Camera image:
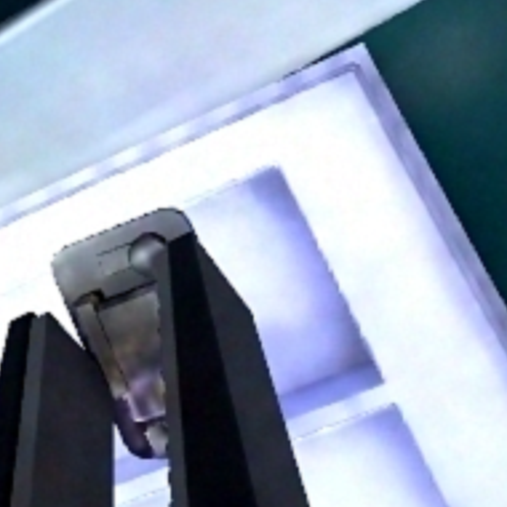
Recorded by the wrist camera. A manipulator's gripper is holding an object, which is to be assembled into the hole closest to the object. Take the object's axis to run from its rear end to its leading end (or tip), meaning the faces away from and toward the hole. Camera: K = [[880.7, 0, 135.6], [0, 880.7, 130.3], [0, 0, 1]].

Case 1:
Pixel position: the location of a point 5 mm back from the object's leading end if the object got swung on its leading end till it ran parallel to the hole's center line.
[150, 342]
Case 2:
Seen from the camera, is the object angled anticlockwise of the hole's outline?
No
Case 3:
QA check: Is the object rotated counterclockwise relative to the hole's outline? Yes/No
No
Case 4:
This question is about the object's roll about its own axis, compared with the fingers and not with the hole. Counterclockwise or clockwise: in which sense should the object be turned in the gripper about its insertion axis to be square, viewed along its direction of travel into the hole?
Counterclockwise
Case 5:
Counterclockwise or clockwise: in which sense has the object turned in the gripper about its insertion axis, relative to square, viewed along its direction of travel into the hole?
Clockwise
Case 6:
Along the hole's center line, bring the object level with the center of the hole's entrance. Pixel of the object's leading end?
[212, 261]
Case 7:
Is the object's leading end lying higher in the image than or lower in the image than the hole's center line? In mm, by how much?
higher, 11 mm
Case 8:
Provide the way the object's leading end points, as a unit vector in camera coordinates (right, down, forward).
[0.23, -0.10, 0.97]
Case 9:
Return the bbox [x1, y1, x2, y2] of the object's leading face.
[46, 199, 273, 461]
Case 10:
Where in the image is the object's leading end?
[157, 333]
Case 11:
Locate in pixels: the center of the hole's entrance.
[237, 310]
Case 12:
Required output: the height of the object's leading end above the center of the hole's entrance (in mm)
56 mm
